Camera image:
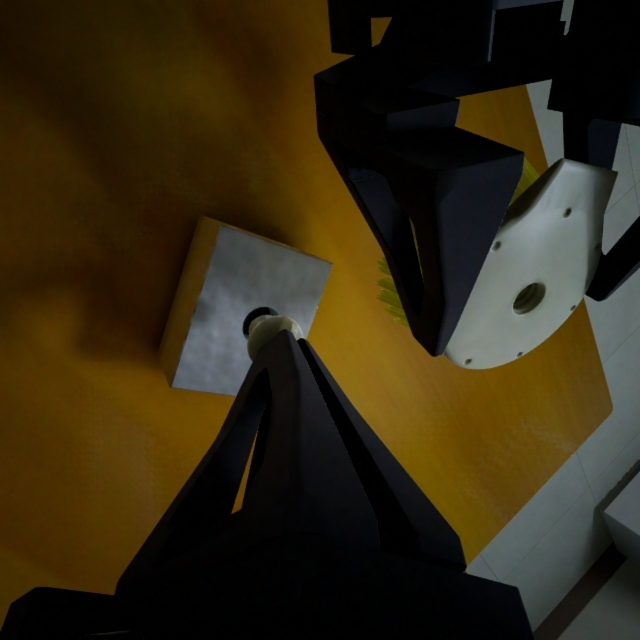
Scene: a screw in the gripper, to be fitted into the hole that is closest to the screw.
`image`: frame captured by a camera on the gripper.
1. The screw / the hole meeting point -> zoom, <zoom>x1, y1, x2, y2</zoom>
<zoom>180, 250, 310, 380</zoom>
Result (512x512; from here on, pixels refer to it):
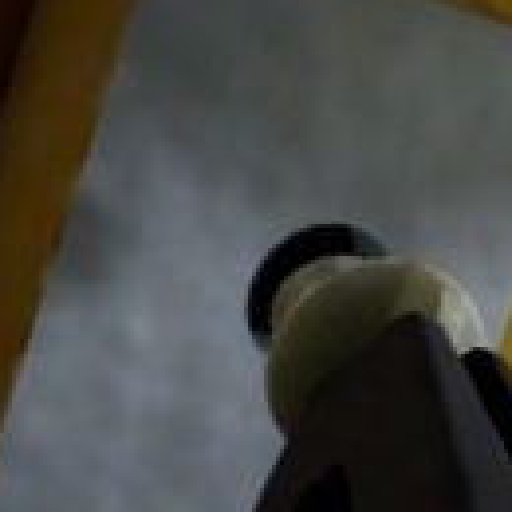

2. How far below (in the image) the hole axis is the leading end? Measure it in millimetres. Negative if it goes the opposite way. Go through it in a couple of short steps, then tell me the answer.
Leading end at (327, 308), hole at (324, 301)
Gap along the axis ≈ 18.8 mm
Pushed straight in, it lands at (268, 251)
Its miss has a component of 57.5 px up in the image
Scale that way ≈ 9.0 px/mm
Offset = 57.5 / 9.0 = 6.4 mm
Answer: -6.4

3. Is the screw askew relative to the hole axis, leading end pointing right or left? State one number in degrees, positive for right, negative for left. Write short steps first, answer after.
Leading end at (327, 308)
10 mm back along its center line: (361, 348)
If it were straight, that would be at (364, 343)
The difference has a component of 3.2 px left
At about 10.68 px/mm, that's 3.2 / 10.68 = 0.3 mm
Its tail end leans asin(0.3 / 10) = 2° that way, so its leading end points right
Answer: 2

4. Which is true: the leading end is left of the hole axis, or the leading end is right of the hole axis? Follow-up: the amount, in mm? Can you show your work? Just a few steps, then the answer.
Leading end at (327, 308), hole at (324, 301)
Gap along the axis ≈ 18.8 mm
Pushed straight in, it lands at (268, 251)
Its miss has a component of 53.8 px left
Scale that way ≈ 9.25 px/mm
Offset = 53.8 / 9.25 = 5.8 mm
Answer: Left, 5.8 mm
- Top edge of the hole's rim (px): (320, 224)
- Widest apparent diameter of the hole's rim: 162 px
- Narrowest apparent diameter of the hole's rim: 143 px
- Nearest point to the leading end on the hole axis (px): (387, 361)
